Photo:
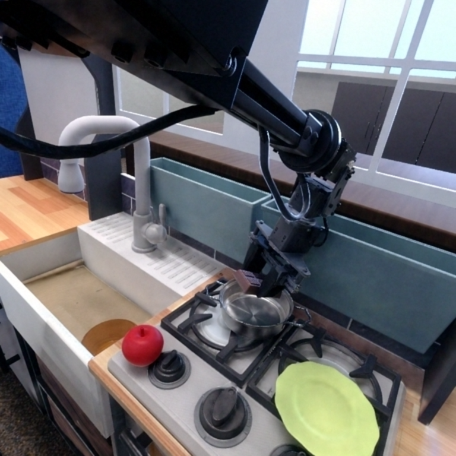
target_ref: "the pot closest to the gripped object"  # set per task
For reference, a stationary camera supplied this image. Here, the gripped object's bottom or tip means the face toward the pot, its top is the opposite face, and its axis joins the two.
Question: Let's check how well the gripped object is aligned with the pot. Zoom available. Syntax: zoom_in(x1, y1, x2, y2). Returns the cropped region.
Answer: zoom_in(160, 250, 320, 410)
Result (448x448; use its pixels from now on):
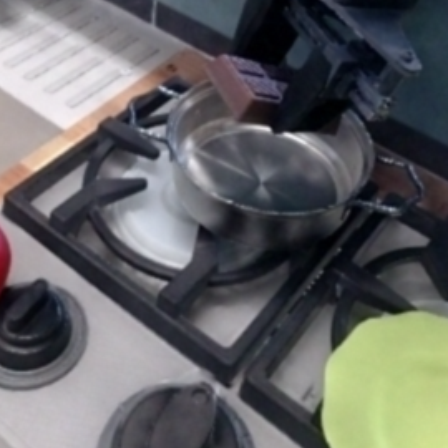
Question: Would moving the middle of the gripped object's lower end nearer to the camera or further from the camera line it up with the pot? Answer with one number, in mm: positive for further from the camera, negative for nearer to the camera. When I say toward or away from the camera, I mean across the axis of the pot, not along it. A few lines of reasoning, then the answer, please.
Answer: Bottom at (270, 102), pot at (269, 135)
Gap along the axis ≈ 26.9 mm
Pushed straight in, it lands at (262, 148)
Its miss has a component of 14.2 px nearer to the camera
Scale that way ≈ 1.43 px/mm
Offset = 14.2 / 1.43 = 9.9 mm
Final answer: +9.9
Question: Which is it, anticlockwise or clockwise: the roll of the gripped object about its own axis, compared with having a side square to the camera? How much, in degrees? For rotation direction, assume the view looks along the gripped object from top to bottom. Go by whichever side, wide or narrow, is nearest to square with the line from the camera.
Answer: Clockwise, 34°
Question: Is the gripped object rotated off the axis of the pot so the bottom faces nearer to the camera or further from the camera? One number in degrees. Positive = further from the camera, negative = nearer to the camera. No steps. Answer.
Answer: -12
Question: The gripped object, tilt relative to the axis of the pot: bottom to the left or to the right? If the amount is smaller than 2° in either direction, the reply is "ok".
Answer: Left
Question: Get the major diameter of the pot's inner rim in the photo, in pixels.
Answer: 206 px
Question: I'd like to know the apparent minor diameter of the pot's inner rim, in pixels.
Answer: 134 px
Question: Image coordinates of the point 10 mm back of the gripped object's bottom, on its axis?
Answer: (283, 86)
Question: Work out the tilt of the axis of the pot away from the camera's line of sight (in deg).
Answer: 50°
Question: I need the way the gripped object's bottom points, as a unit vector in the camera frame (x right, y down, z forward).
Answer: [-0.55, 0.78, 0.30]
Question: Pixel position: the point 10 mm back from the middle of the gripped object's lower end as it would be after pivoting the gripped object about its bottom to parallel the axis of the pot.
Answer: (273, 85)
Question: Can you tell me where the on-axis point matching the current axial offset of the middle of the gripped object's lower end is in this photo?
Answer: (277, 90)
